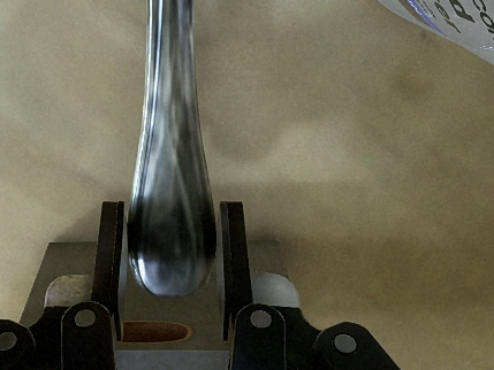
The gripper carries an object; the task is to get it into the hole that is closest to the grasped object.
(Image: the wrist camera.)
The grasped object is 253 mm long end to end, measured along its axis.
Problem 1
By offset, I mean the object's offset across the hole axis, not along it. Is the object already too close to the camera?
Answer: No

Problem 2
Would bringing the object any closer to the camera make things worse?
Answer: No

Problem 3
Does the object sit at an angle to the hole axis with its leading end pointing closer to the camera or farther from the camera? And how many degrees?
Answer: Closer, 7°

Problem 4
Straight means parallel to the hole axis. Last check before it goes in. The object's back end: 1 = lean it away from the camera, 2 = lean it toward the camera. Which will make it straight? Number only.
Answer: 2
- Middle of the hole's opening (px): (140, 332)
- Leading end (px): (171, 297)
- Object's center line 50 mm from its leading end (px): (171, 151)
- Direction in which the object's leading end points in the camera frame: [0.01, 0.91, 0.42]
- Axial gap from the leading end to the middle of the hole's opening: 13 mm
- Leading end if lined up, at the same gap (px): (138, 301)
